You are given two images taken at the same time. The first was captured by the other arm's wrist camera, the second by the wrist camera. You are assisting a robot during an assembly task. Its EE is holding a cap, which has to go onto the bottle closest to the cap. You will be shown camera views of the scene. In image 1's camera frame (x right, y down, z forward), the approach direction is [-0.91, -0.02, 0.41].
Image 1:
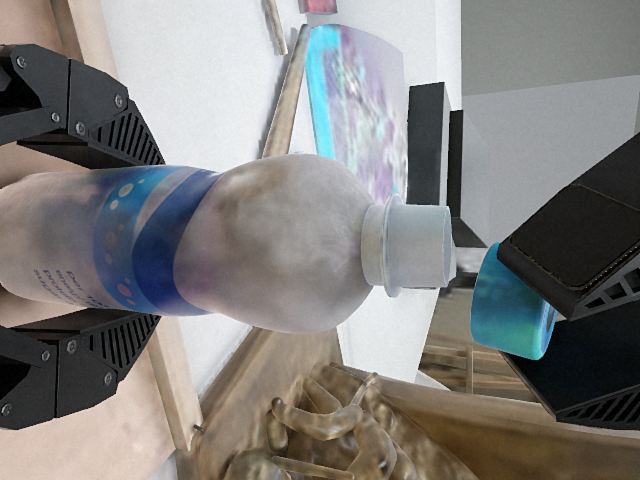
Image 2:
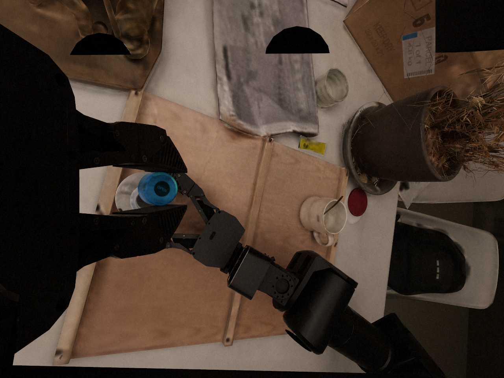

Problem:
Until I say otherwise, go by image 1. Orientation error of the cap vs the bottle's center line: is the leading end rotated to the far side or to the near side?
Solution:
far side
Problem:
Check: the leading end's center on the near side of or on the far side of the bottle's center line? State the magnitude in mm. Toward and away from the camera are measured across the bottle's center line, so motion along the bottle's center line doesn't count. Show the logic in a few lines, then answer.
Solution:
Leading end at (487, 292), bottle at (447, 246)
Gap along the axis ≈ 11.6 mm
Pushed straight on, it lands at (447, 289)
Its miss has a component of 1.2 px to the far side
Scale that way ≈ 0.35 px/mm
Offset = 1.2 / 0.35 = 3.4 mm
Final answer: far side, 3.4 mm
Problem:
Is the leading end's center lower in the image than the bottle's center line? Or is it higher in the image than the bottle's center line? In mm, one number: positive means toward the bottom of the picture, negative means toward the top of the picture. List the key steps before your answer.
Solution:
Leading end at (487, 292), bottle at (447, 246)
Gap along the axis ≈ 11.6 mm
Pushed straight on, it lands at (447, 289)
Its miss has a component of 43.1 px toward the bottom of the picture
Scale that way ≈ 3.24 px/mm
Offset = 43.1 / 3.24 = 13.3 mm
Final answer: 13.3
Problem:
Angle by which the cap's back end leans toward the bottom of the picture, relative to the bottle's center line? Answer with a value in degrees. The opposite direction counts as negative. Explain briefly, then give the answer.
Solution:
Leading end at (487, 292)
10 mm back along its center line: (524, 301)
If it were straight, that would be at (525, 295)
The difference has a component of 5.5 px toward the bottom of the picture
At about 3.5 px/mm, that's 5.5 / 3.5 = 1.6 mm
Its back end leans asin(1.6 / 10) = 9° that way, so its leading end points toward the top of the picture
Final answer: 9
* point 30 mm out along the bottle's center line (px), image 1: (561, 249)
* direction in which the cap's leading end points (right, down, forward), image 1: [-0.78, -0.16, 0.61]
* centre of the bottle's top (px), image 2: (148, 201)
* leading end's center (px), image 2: (155, 188)
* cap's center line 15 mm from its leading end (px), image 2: (161, 188)
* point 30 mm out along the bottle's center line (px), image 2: (150, 203)
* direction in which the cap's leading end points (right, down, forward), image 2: [-0.69, -0.02, 0.72]
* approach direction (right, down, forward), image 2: [-0.47, -0.02, 0.88]
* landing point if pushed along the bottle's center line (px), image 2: (154, 188)
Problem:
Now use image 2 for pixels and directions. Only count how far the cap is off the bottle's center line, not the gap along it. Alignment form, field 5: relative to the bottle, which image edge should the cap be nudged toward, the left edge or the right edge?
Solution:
Left edge
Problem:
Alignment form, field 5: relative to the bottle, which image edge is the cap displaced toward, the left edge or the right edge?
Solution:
Right edge
